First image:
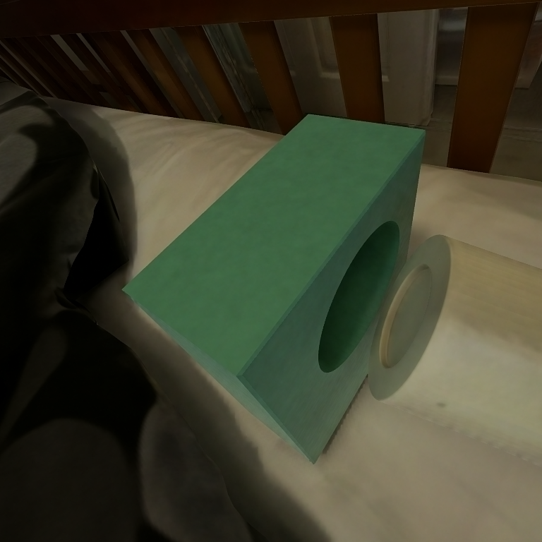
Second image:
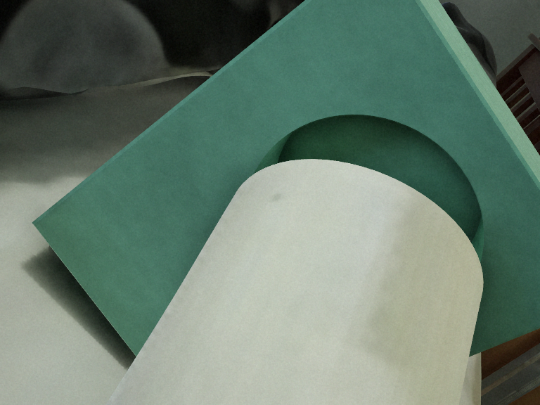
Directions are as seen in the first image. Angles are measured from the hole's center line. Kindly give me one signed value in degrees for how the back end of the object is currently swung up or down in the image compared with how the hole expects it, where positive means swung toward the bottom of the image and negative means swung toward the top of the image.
-3°

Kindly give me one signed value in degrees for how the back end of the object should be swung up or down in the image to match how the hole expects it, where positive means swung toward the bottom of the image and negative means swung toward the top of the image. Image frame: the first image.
+3°

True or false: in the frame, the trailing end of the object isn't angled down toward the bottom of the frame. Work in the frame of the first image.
True

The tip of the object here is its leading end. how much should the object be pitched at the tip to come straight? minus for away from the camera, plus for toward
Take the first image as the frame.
-25°

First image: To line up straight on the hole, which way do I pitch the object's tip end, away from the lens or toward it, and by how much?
Away from the lens, 25°

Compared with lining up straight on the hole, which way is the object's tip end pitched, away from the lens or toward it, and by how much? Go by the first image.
Toward the lens, 25°

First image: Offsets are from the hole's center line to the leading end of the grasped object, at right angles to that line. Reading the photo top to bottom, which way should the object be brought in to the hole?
Toward the bottom

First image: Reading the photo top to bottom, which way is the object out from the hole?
Toward the top

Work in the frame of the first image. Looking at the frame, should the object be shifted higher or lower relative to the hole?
Lower
